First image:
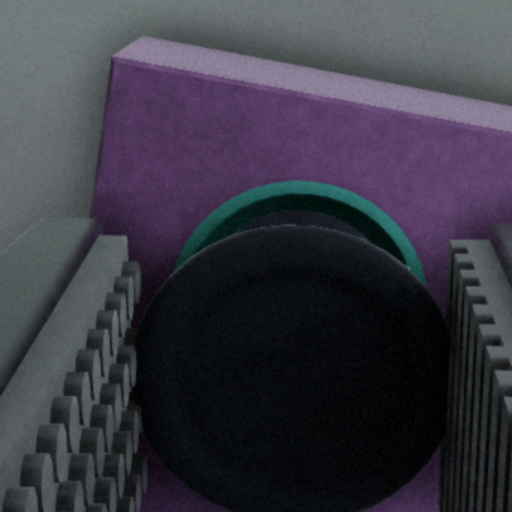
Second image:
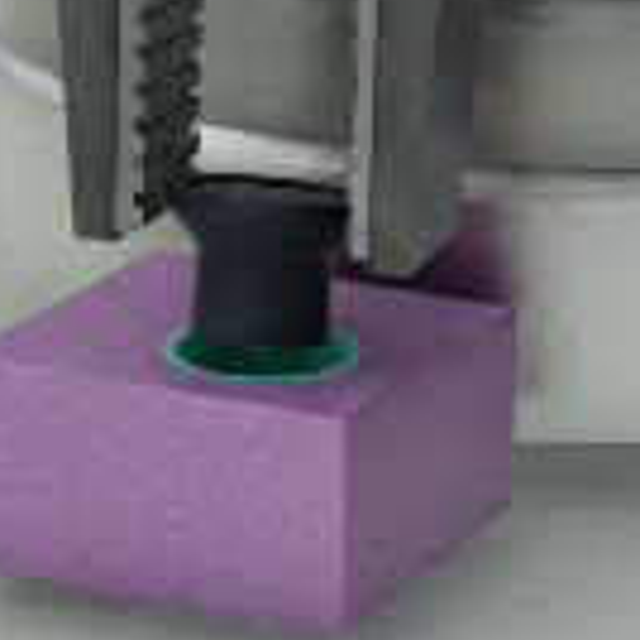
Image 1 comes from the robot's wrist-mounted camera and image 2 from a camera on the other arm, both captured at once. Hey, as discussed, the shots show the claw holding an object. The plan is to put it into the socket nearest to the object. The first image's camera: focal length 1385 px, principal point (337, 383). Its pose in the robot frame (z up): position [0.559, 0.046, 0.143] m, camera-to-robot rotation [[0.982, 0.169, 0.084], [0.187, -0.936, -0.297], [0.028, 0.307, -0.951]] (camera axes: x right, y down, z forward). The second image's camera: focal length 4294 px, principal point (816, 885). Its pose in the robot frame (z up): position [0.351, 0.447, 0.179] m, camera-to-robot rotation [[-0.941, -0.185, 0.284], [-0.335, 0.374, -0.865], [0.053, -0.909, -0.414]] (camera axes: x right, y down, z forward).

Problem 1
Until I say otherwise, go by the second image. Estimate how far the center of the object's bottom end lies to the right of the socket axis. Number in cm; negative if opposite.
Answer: 0.0
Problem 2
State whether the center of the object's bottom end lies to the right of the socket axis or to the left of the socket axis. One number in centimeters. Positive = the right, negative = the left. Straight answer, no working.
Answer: 0.0
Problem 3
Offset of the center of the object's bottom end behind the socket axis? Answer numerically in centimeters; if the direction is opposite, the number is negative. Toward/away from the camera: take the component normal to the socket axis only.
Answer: -0.2
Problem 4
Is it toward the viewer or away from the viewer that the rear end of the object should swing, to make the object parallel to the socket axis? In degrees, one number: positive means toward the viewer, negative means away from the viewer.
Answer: +8
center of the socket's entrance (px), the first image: (298, 310)
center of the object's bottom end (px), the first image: (298, 298)
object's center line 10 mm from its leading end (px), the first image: (296, 348)
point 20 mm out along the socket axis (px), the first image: (299, 379)
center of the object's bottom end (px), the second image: (259, 337)
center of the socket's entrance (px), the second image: (263, 349)
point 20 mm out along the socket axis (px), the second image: (263, 179)
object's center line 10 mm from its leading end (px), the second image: (264, 250)
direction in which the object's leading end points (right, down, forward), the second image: [-0.10, 0.96, 0.27]
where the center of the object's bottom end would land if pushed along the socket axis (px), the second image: (259, 353)
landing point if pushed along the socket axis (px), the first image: (298, 292)
